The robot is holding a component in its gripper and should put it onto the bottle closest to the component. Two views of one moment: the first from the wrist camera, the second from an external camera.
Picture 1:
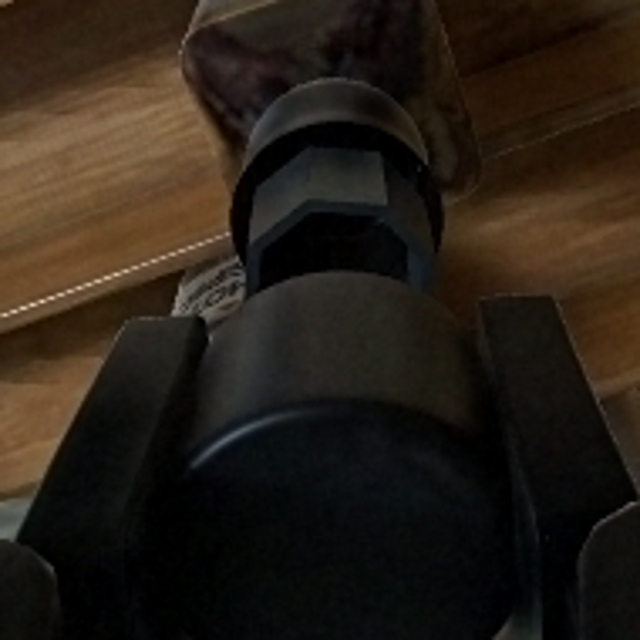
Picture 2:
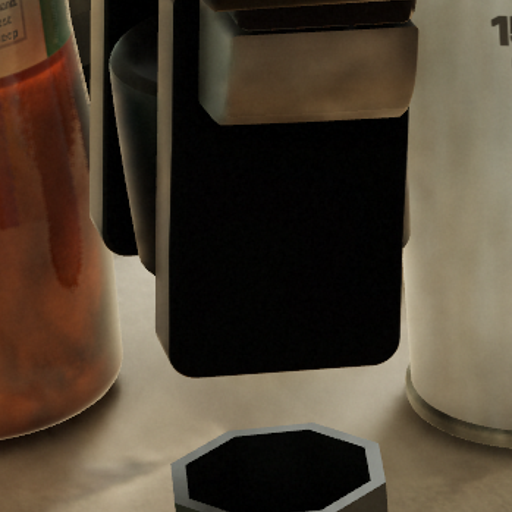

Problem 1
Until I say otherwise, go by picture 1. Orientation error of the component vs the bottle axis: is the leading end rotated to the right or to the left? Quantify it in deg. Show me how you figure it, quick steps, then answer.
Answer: Leading end at (342, 402)
20 mm back along its center line: (341, 560)
If it were straight, that would be at (347, 559)
The difference has a component of 5.7 px to the left
At about 13.99 px/mm, that's 5.7 / 13.99 = 0.4 mm
Its back end leans asin(0.4 / 20) = 1° that way, so its leading end points to the right
Final answer: 1° right
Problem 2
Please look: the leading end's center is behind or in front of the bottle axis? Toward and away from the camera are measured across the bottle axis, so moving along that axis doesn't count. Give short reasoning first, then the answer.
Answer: Picture 1: leading end at (342, 402), bottle at (339, 288)
Picture 2: leading end at (273, 239), bottle at (277, 472)
Let g be the gap along the axis, d the offset away from picture 1's camera, and s the offset to the right in picture 1
s ≈ 0.0 mm
In picture 1 it looks 10.0 mm out along the axis: 0.47 g + 0.88 d = 10.0
In picture 2 it looks 21.9 mm out along the axis: 0.89 g - 0.06 d - 0.45 s = 21.9
Solving: g = 24.5 mm, d = -1.7 mm
Final answer: In front
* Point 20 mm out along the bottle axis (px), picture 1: (342, 390)
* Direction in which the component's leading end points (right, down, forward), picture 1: [-0.02, -0.37, 0.93]
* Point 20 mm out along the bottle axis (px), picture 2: (261, 284)
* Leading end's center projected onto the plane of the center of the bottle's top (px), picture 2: (293, 470)
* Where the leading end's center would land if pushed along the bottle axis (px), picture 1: (339, 275)
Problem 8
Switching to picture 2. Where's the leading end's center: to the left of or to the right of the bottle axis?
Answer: Right
